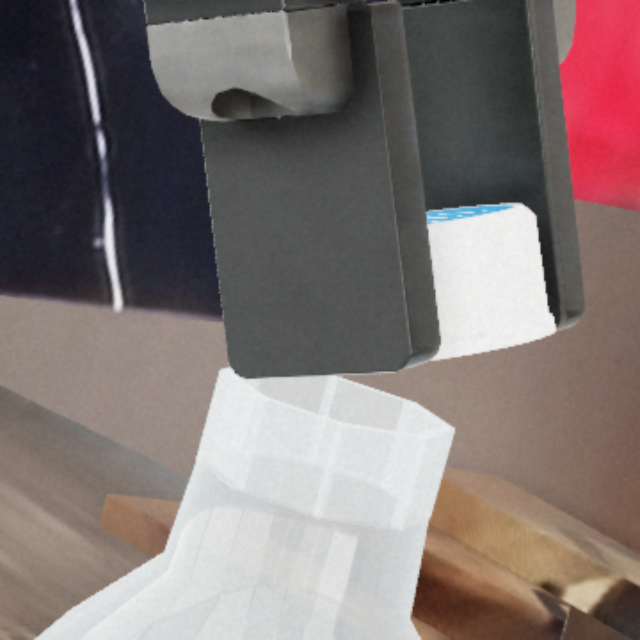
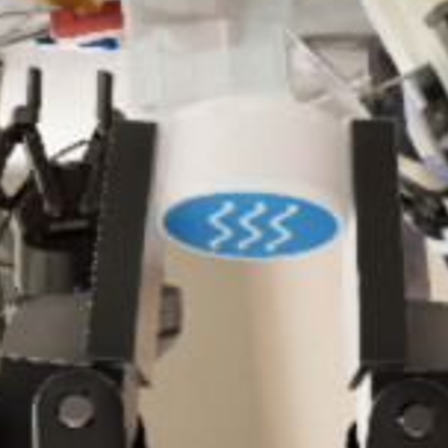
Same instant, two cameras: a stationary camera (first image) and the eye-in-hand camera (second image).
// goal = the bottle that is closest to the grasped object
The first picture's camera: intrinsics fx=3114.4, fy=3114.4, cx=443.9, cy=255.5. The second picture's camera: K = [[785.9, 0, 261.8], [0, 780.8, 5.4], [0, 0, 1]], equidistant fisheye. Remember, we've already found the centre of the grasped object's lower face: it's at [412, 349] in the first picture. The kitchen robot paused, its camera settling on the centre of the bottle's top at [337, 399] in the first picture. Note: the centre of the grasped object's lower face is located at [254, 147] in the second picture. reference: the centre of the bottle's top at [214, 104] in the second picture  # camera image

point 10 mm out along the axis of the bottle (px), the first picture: [361, 311]
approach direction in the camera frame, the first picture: [-0.26, 0.95, 0.14]
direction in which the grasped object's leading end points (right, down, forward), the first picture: [0.13, 0.99, 0.06]
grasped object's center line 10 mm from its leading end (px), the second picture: [252, 204]
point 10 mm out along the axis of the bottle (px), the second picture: [219, 167]
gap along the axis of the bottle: 6.9 mm
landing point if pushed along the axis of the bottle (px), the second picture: [250, 105]
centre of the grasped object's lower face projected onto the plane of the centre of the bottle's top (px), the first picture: [395, 409]

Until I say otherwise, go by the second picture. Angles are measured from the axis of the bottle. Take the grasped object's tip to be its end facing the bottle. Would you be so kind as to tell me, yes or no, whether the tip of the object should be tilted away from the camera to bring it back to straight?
No

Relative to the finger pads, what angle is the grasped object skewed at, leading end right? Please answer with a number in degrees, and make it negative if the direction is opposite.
0

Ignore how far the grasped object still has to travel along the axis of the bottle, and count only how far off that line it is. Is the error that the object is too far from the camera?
Yes

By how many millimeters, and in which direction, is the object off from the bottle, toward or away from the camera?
4.3 mm away from the camera

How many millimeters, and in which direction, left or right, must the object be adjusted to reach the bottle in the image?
5.6 mm, left

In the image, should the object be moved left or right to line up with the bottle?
Left

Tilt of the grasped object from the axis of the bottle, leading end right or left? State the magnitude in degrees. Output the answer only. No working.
right, 7°

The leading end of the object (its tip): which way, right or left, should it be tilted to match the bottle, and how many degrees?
Left, 7°
